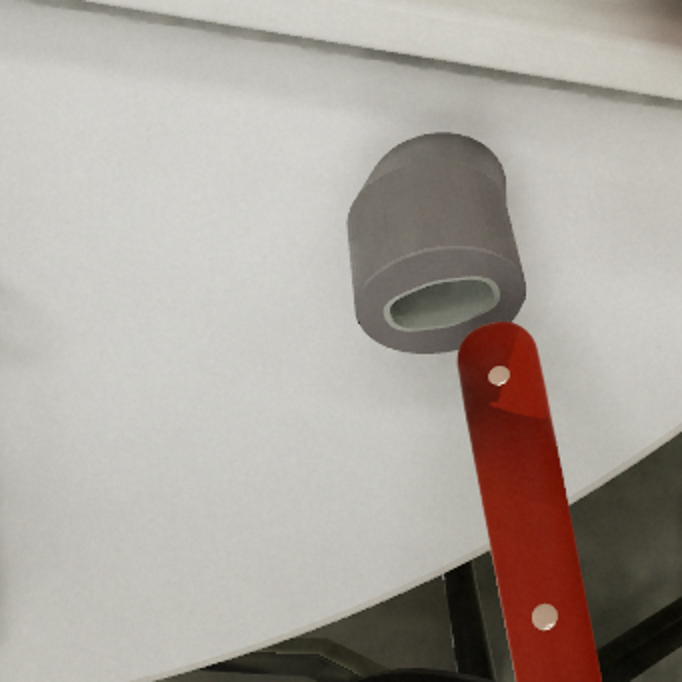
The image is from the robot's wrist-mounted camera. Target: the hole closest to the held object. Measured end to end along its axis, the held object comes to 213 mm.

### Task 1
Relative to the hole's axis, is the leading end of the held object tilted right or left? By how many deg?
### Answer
1 deg right

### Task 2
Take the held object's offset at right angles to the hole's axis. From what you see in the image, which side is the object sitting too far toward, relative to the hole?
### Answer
The right

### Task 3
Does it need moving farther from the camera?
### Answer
No.

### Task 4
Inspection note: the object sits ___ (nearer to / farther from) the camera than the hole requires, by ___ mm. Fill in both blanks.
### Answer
Farther from, 6 mm

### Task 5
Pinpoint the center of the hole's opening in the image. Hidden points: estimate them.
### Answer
(442, 304)

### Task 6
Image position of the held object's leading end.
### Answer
(491, 326)

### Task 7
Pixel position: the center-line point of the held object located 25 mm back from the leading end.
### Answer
(510, 423)

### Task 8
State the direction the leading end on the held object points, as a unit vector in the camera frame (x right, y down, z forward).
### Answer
[-0.18, -0.73, 0.65]

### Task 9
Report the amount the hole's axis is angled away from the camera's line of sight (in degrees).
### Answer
53

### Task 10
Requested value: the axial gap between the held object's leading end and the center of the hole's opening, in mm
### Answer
4

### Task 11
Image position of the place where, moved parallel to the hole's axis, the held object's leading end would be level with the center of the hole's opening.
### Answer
(488, 311)

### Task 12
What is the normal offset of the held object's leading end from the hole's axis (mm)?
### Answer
11
